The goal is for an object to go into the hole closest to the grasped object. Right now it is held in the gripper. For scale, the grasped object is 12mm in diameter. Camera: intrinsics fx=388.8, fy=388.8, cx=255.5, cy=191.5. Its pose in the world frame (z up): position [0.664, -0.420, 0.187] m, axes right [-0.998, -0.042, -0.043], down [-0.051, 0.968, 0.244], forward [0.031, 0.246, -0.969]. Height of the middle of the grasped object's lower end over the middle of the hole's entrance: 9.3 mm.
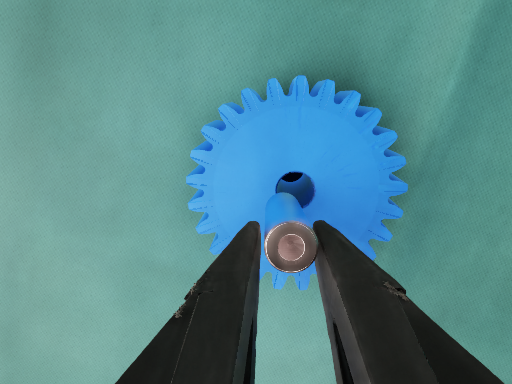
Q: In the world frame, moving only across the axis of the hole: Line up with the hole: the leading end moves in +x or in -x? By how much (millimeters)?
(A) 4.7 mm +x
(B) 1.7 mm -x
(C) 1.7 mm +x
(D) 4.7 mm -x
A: D

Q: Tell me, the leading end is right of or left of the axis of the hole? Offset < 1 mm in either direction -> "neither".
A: left

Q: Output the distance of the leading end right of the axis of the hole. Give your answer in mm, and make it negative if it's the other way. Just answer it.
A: -4.8

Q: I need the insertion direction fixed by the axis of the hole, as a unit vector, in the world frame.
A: [0.00, 0.00, -1.00]

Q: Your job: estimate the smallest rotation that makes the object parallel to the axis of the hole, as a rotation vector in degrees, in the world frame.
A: [-7, 0, 0]

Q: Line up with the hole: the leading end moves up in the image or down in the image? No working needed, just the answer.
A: up

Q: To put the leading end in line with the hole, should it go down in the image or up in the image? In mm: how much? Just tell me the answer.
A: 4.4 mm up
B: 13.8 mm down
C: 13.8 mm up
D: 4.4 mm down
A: A

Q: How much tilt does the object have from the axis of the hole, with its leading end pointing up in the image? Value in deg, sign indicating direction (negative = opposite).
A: -7

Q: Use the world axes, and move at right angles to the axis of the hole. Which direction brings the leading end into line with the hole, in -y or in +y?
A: -y

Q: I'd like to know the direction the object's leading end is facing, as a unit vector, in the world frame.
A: [0.01, 0.12, -0.99]

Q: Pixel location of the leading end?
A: (282, 209)

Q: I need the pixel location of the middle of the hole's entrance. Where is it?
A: (295, 190)

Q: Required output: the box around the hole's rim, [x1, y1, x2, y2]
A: [276, 172, 314, 208]

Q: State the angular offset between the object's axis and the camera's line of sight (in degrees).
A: 10

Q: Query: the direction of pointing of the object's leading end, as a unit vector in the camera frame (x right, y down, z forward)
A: [0.03, -0.12, 0.99]

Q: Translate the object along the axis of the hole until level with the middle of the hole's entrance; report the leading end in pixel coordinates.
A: (282, 202)

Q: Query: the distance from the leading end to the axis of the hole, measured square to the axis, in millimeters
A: 6.6
